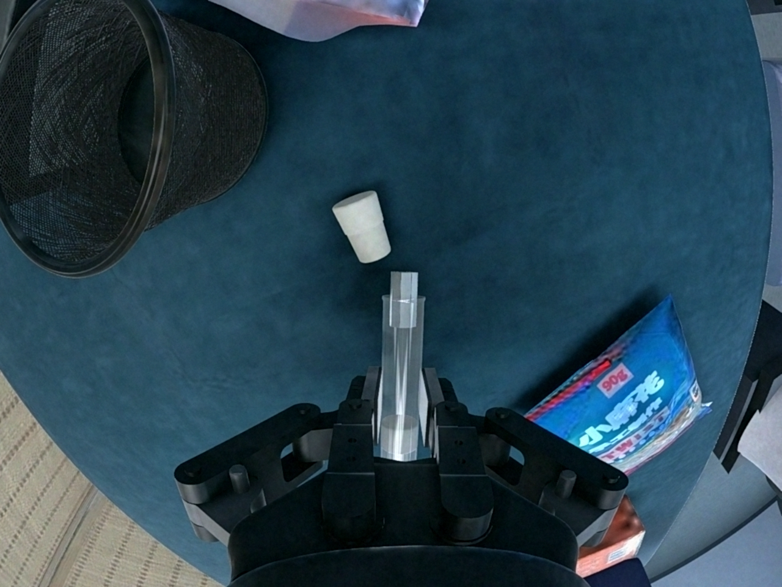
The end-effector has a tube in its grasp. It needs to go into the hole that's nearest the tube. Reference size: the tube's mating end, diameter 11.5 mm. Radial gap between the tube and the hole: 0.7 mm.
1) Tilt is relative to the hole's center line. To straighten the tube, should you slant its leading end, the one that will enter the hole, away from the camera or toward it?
toward
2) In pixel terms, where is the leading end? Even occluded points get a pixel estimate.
(404, 272)
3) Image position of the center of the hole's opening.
(375, 255)
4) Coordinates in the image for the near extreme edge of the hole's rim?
(376, 260)
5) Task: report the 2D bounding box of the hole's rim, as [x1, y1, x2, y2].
[361, 248, 389, 262]
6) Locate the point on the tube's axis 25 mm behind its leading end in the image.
(402, 326)
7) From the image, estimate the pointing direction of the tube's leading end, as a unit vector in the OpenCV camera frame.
[0.02, -1.00, -0.09]
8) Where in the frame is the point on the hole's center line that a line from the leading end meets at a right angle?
(384, 278)
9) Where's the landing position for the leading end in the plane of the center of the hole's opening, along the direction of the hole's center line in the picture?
(395, 248)
